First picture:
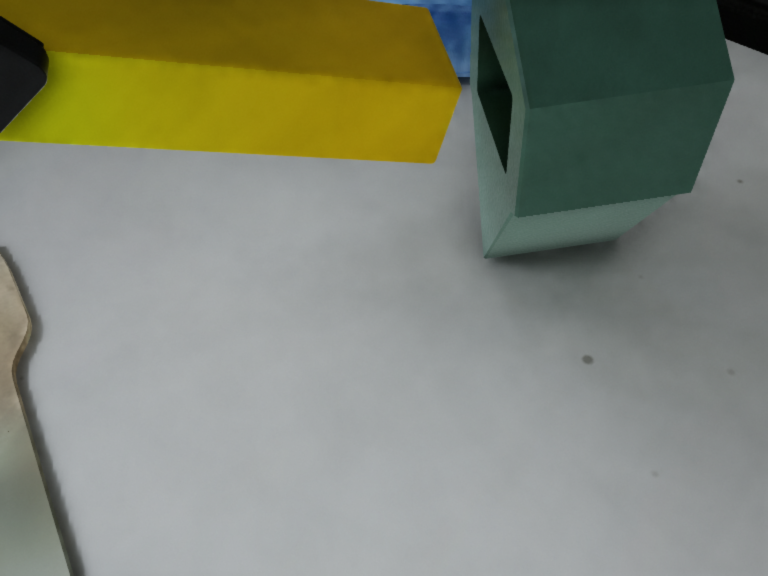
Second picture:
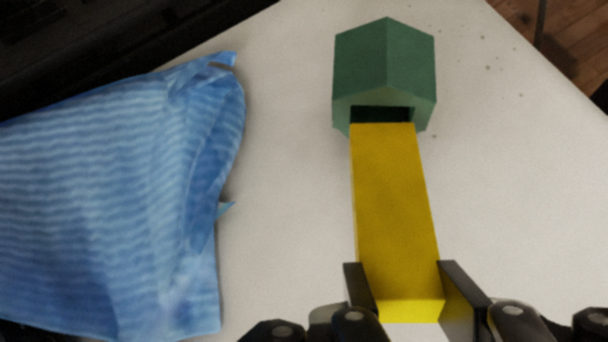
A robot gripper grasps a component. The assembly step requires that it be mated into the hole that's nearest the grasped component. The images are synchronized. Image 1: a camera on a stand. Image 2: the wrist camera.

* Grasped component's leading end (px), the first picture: [432, 85]
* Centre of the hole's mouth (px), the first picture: [492, 93]
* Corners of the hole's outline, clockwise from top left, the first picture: [479, 12], [512, 96], [506, 176], [477, 91]
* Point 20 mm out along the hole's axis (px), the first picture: [396, 107]
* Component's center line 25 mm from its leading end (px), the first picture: [309, 74]
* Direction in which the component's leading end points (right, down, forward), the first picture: [0.96, 0.00, 0.29]
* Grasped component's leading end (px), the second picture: [380, 136]
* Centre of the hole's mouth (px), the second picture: [381, 116]
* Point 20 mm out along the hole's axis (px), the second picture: [380, 155]
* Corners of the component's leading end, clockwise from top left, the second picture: [349, 122], [414, 121], [408, 150], [348, 151]
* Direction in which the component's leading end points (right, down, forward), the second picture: [0.01, -0.76, 0.65]
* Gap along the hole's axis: 12.3 mm
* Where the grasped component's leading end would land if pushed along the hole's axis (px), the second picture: [380, 112]
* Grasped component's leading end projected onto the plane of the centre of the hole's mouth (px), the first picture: [492, 76]
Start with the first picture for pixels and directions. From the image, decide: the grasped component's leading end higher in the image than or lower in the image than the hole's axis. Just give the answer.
Higher
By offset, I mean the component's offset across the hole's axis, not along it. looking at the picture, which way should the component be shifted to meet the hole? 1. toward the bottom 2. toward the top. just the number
1
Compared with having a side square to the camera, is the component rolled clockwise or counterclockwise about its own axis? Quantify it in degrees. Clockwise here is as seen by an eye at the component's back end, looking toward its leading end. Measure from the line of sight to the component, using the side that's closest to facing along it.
33° clockwise
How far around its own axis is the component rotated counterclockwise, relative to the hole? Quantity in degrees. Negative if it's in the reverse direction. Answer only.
0
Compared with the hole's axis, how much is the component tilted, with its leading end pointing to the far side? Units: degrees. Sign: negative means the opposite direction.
14
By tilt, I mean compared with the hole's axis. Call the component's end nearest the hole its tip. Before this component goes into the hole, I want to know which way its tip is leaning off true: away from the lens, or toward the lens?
Away from the lens
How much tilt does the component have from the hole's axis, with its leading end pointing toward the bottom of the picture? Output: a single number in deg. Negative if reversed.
12
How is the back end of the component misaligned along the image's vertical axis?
Tilted up
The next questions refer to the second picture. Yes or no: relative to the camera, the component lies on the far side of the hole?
No
